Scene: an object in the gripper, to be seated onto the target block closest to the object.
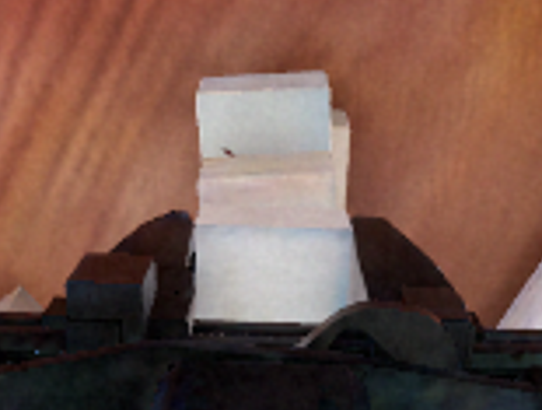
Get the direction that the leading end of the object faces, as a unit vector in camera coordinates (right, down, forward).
[0.04, -0.33, 0.94]
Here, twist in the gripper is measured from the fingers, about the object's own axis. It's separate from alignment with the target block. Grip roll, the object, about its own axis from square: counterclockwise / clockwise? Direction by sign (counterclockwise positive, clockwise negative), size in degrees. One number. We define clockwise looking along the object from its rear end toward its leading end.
0
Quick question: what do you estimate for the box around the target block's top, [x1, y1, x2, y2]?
[196, 174, 339, 297]
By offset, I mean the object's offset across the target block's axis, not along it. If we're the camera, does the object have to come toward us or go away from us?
toward us
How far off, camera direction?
2.7 mm too far from the camera.
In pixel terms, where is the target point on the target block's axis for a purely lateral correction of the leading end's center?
(270, 261)
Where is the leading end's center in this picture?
(271, 272)
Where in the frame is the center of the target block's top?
(270, 238)
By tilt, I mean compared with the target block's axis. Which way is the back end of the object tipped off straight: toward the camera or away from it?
The back end is tipped toward the camera.
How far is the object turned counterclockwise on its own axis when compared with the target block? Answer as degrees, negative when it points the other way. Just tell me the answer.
-6
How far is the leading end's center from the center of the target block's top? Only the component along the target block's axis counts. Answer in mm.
11.0 mm
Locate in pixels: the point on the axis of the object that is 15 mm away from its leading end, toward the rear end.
(271, 297)
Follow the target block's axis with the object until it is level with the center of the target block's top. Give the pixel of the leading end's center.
(271, 249)
